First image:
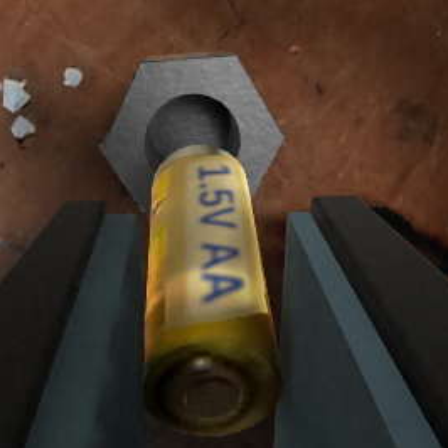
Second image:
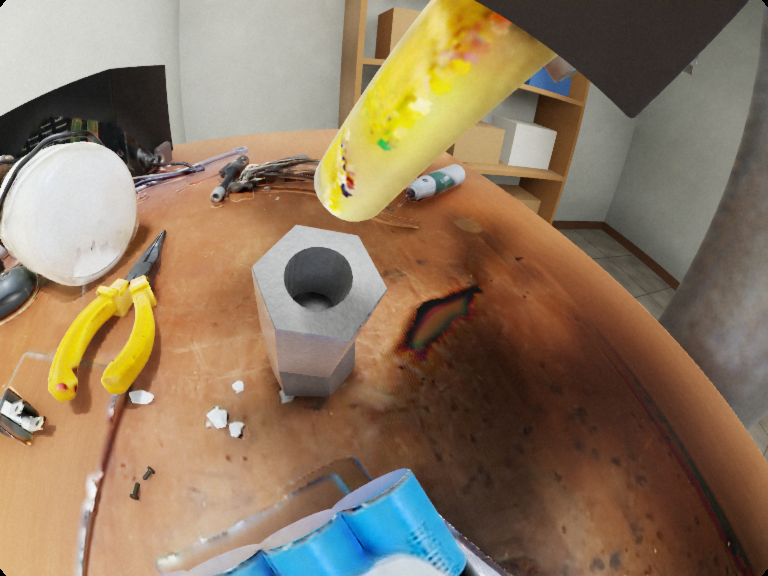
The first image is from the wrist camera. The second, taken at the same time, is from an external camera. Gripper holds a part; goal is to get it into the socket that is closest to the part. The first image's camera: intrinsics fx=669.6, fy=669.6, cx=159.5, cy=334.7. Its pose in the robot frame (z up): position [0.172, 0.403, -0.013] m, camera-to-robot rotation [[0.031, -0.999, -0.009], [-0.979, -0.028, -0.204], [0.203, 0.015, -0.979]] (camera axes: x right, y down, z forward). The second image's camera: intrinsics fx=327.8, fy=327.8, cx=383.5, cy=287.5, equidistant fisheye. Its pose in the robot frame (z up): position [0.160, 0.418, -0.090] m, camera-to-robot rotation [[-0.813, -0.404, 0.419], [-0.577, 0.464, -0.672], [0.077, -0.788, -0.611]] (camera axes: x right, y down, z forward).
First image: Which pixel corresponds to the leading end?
(199, 187)
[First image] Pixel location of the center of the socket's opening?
(192, 144)
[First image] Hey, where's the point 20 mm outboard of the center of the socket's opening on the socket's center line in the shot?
(194, 161)
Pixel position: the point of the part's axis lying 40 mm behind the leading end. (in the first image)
(210, 365)
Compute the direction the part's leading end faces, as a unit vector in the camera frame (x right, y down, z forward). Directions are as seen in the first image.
[0.02, -0.64, 0.77]
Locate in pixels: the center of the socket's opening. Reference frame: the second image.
(320, 277)
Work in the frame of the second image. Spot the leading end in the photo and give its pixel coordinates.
(351, 188)
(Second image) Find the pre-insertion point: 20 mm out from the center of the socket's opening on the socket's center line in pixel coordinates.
(331, 230)
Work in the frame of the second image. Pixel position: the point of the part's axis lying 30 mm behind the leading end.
(464, 59)
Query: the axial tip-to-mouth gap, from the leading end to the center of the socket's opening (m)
0.0333 m
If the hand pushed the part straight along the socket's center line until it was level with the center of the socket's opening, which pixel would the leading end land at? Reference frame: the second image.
(326, 280)
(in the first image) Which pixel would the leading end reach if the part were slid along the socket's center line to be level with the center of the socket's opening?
(194, 153)
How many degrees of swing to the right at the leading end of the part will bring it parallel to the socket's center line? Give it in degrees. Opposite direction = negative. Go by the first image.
0
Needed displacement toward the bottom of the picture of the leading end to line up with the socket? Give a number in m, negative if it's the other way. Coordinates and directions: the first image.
-0.0016
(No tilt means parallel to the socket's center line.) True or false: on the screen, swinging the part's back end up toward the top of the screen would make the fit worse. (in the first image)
False
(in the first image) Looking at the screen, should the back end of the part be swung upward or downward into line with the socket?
upward
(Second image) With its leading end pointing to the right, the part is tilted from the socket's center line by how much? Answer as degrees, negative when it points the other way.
-14
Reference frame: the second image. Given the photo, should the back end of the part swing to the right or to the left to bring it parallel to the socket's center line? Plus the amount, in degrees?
Left, 14°
